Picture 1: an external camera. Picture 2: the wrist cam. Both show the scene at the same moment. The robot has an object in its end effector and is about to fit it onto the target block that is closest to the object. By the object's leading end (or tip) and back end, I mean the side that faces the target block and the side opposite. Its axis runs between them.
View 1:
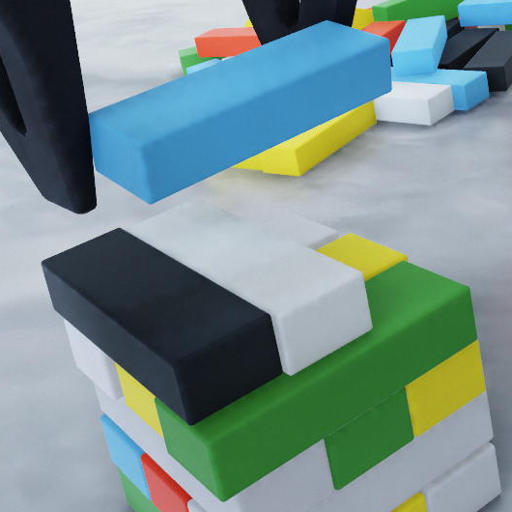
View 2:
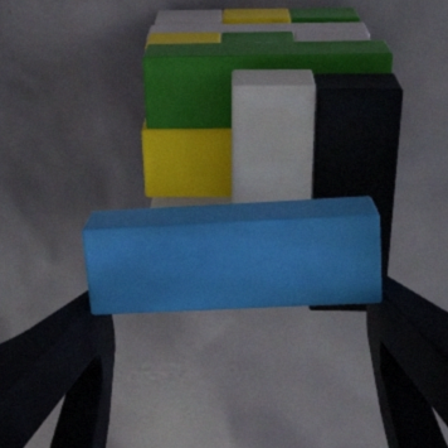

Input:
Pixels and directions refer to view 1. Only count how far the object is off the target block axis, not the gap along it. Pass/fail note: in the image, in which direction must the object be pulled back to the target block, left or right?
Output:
Right
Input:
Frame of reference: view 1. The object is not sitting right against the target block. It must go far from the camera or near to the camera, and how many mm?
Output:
Far from the camera, by 2.8 mm.
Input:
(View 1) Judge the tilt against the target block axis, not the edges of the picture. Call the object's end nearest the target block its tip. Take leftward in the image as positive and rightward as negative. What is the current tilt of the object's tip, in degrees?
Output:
5°
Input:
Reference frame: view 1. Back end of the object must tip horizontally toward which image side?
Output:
Left
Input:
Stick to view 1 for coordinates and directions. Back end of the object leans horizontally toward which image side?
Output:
Right
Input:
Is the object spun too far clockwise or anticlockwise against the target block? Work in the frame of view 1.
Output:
anticlockwise
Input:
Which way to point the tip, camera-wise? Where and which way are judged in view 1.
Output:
Toward the camera.
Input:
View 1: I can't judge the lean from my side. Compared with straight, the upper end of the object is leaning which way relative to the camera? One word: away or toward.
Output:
toward
